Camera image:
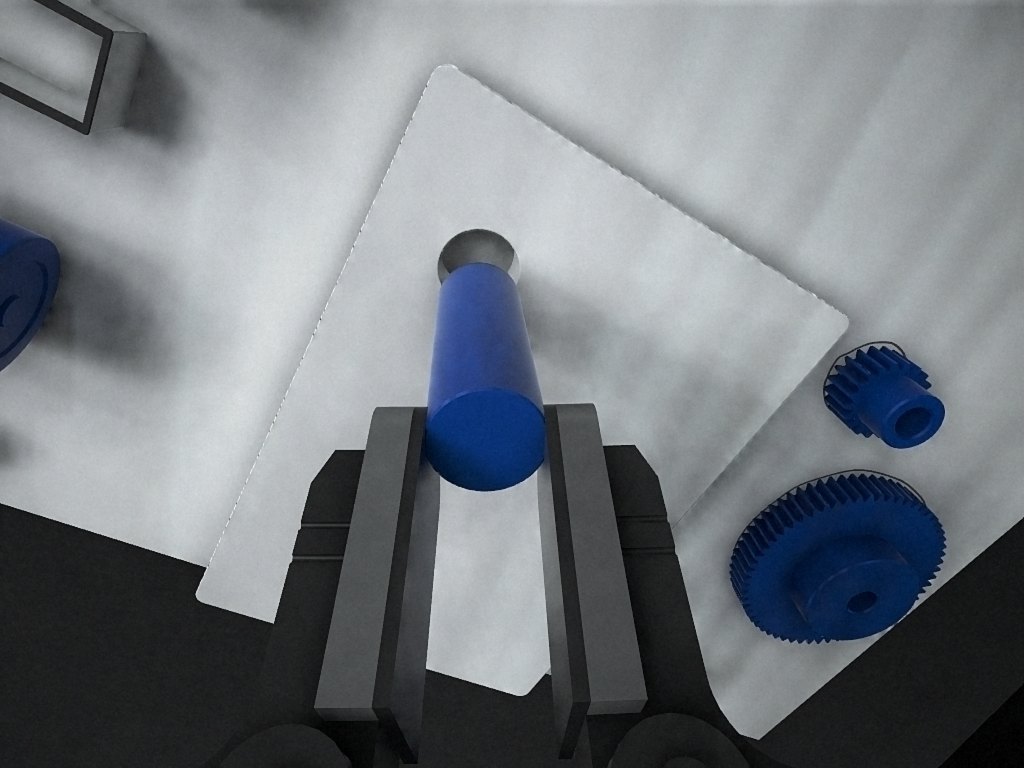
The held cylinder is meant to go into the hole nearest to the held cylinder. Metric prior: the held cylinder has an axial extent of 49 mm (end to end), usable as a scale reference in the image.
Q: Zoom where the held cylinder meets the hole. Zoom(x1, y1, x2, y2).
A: zoom(340, 180, 660, 500)
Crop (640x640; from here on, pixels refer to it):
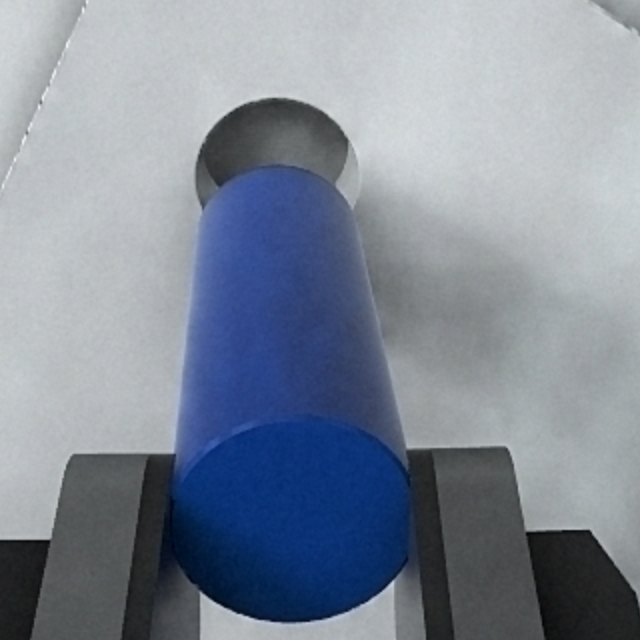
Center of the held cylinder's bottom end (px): [278, 241]
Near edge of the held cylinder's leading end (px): [272, 163]
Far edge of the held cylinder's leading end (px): [283, 315]
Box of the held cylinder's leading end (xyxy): [197, 163, 358, 314]
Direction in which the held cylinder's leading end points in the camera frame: [-0.07, -0.49, 0.87]
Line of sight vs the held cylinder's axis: 21°
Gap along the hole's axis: 9 mm

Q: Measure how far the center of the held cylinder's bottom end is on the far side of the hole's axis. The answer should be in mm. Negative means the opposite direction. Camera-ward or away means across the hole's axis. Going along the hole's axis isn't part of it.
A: 3

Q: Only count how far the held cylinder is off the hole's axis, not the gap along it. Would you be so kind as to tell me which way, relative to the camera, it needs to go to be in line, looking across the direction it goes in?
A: Toward the camera
